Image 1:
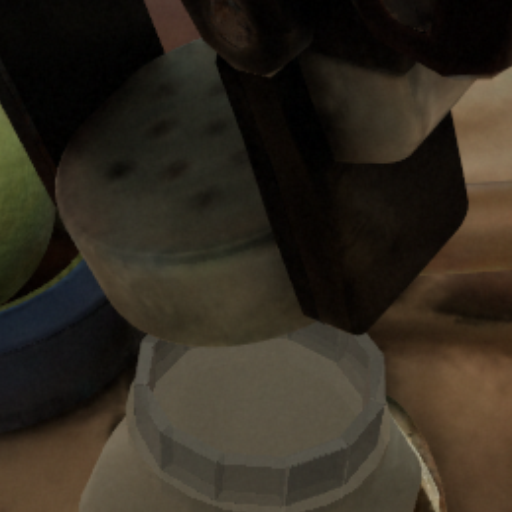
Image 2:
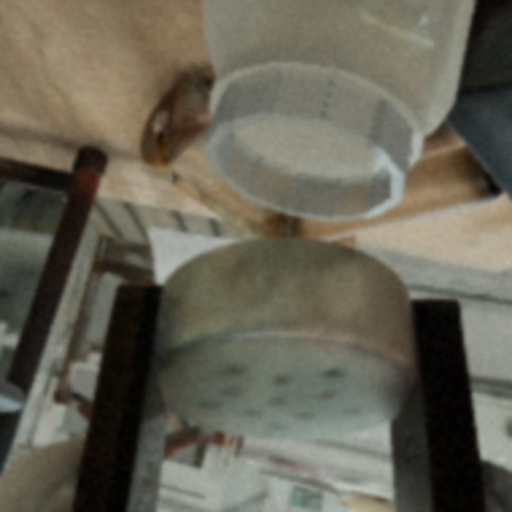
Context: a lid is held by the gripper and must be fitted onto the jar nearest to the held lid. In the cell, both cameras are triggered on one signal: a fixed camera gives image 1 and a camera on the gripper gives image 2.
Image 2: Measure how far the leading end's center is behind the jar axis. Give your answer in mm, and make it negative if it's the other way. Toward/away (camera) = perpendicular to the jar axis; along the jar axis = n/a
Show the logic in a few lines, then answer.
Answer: Image 2: leading end at (281, 309), jar at (302, 175)
Image 1: leading end at (253, 226), jar at (259, 370)
Let g be the gap along the axis, d the offset away from image 2's camera, and s the offset to the right in image 2
s ≈ 2.3 mm
In image 2 it looks 21.6 mm out along the axis: 0.89 g + 0.47 d - 0.01 s = 21.6
In image 1 it looks -2.1 mm across the axis (right is positive): 0.66 d - 0.75 s = -2.1
Solving: g = 24.6 mm, d = -0.6 mm
So: -0.6
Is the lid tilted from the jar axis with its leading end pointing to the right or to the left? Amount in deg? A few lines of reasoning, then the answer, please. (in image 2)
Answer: Leading end at (281, 309)
10 mm back along its center line: (280, 363)
If it were straight, that would be at (267, 367)
The difference has a component of 11.8 px to the right
At about 6.31 px/mm, that's 11.8 / 6.31 = 1.9 mm
Its tail end leans asin(1.9 / 10) = 11° that way, so its leading end points to the left
So: Left, 11°
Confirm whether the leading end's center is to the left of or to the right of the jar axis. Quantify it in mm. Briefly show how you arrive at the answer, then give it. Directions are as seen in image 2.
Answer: Leading end at (281, 309), jar at (302, 175)
Gap along the axis ≈ 24.7 mm
Pushed straight on, it lands at (315, 176)
Its miss has a component of 13.1 px to the right
Scale that way ≈ 5.78 px/mm
Offset = 13.1 / 5.78 = 2.3 mm
So: Right, 2.3 mm
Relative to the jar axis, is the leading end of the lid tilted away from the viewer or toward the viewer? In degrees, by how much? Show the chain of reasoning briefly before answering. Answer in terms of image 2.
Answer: If it were straight, the lid would be seen about 74° from end-on
It's seen about 58° from end-on
Its tail end leans 74 - 58 = 16° toward the viewer, so its leading end points away from the viewer
So: Away, 16°
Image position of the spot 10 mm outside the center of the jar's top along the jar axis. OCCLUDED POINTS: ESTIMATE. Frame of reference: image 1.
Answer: (263, 318)
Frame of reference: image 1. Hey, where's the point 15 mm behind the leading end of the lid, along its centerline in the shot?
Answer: (216, 137)
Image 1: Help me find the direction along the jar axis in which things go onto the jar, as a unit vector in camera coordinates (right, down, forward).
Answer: [0.05, 0.65, 0.76]
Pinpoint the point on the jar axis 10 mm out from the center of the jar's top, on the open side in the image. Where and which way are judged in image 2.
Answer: (288, 227)
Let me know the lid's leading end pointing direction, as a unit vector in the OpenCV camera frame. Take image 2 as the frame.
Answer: [0.06, -0.86, 0.50]
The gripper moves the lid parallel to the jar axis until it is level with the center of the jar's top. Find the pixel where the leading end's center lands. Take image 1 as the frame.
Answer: (245, 363)
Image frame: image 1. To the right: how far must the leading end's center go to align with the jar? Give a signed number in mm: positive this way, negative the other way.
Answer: 2.1
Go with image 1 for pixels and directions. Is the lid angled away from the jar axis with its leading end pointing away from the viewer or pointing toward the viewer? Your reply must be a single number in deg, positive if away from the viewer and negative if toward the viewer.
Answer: 5
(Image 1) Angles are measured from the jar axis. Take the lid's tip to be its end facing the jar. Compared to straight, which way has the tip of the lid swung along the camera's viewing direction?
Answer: Away from the camera
